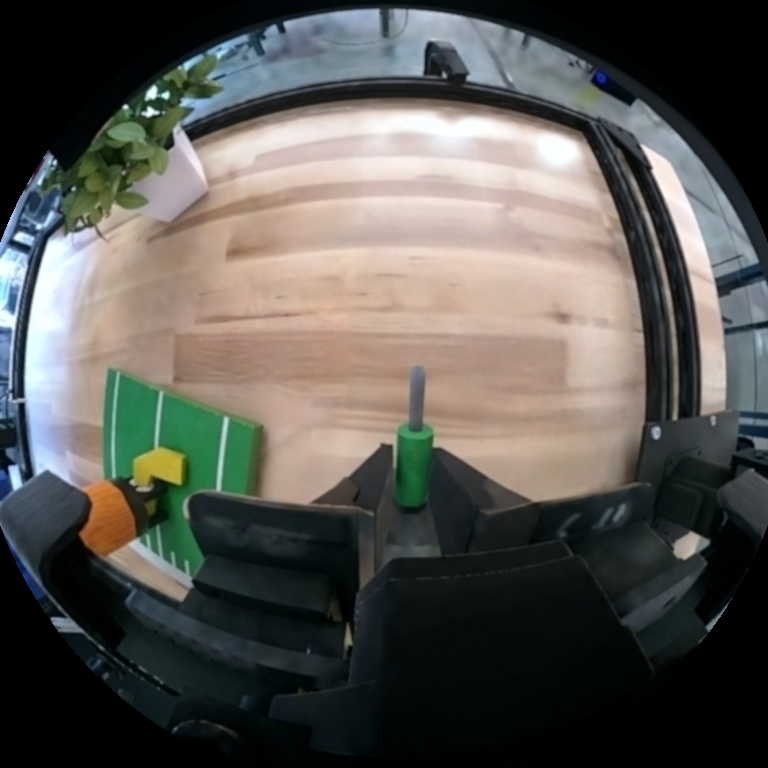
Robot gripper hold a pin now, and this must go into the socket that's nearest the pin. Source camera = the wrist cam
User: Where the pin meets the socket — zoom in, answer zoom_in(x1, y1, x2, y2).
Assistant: zoom_in(340, 380, 500, 540)
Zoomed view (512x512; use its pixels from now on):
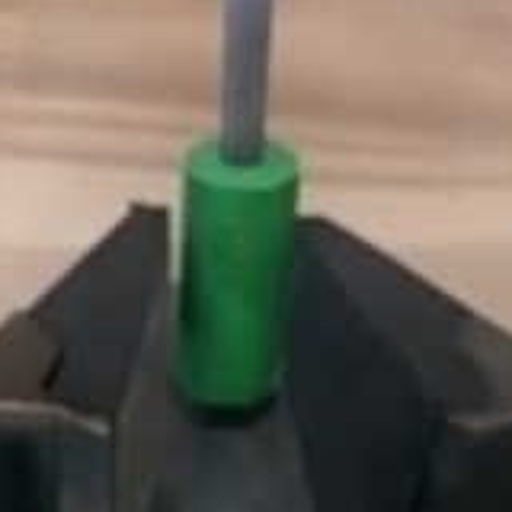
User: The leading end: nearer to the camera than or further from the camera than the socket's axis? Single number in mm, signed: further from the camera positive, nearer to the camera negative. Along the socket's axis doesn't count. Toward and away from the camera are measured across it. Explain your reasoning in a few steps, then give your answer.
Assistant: Leading end at [227, 371], socket at [226, 389]
Gap along the axis ≈ 6.4 mm
Pushed straight in, it lands at [225, 404]
Its miss has a component of 15.3 px nearer to the camera
Scale that way ≈ 5.54 px/mm
Offset = 15.3 / 5.54 = 2.8 mm
So: -2.8
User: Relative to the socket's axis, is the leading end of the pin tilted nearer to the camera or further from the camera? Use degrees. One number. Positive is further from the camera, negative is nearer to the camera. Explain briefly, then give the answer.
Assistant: Leading end at [227, 371]
30 mm back along its center line: [241, 164]
If it were straight, that would be at [237, 181]
The difference has a component of 18.6 px further from the camera
At about 5.2 px/mm, that's 18.6 / 5.2 = 3.6 mm
Its back end leans asin(3.6 / 30) = 7° that way, so its leading end points nearer to the camera
So: -7
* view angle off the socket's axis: 42°
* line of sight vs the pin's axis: 50°
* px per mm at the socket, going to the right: 7.5
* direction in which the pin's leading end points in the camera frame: [-0.01, 0.95, 0.30]
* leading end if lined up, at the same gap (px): [228, 356]
